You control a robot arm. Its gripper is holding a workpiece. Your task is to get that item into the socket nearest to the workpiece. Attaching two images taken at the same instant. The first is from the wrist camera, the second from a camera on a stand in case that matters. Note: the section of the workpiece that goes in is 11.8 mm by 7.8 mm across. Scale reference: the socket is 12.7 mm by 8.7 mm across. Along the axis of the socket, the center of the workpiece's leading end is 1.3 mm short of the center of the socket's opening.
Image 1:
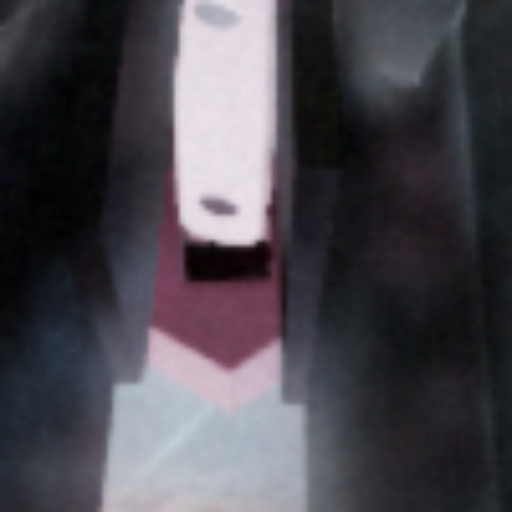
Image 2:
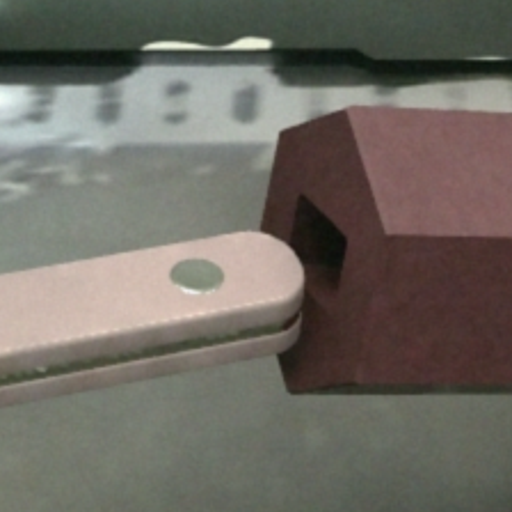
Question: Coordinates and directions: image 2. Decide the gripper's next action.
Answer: Swing the workpiece's tail end 11 deg up in the image and 6 deg toward the camera, pivoting on its leading end. Turn it 15 deg counterclockwise, as seen from its tail end. Move the workpiece 3 mm up in the image and 1 mm toward the camera. Then guide it straight in.
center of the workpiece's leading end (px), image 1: (225, 219)
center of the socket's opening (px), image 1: (226, 248)
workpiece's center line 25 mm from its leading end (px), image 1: (225, 129)
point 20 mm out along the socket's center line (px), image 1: (225, 211)
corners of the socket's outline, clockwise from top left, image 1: (181, 218), (270, 215), (273, 279), (181, 282)
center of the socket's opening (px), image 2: (315, 252)
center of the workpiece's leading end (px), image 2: (298, 285)
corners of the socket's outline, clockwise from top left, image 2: (299, 190), (348, 238), (331, 317), (284, 266)
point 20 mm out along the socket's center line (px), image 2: (135, 249)
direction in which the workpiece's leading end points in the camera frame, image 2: [0.93, -0.17, 0.33]
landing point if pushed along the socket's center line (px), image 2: (309, 285)
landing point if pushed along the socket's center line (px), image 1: (225, 221)
